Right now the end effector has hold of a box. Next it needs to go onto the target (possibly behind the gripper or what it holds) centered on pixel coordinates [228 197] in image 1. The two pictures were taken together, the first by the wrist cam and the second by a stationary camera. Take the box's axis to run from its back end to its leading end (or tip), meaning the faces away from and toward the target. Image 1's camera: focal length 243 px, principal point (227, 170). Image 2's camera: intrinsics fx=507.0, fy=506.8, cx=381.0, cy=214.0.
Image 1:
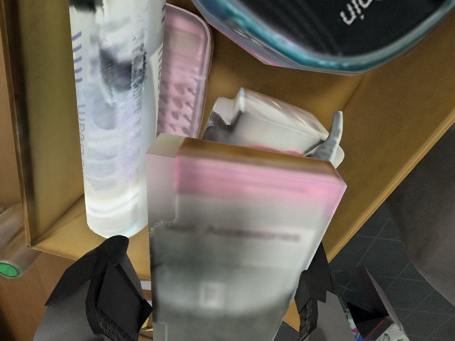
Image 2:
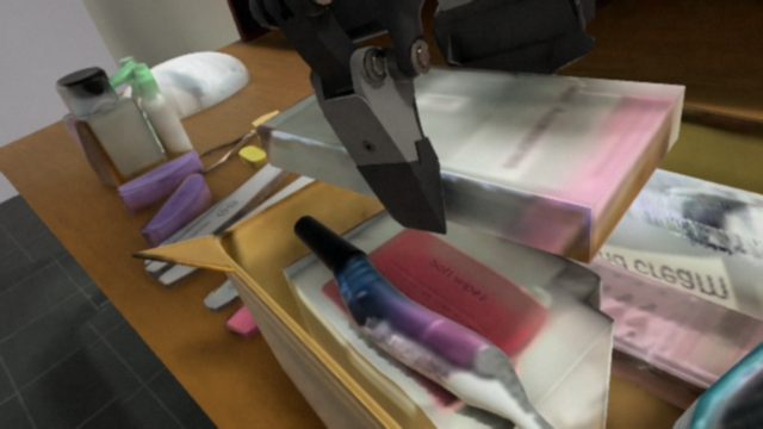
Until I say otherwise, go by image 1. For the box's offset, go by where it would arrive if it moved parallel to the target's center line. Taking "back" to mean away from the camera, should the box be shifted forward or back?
back

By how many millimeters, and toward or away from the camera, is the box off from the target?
3.9 mm toward the camera.

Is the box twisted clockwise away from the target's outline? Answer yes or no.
No
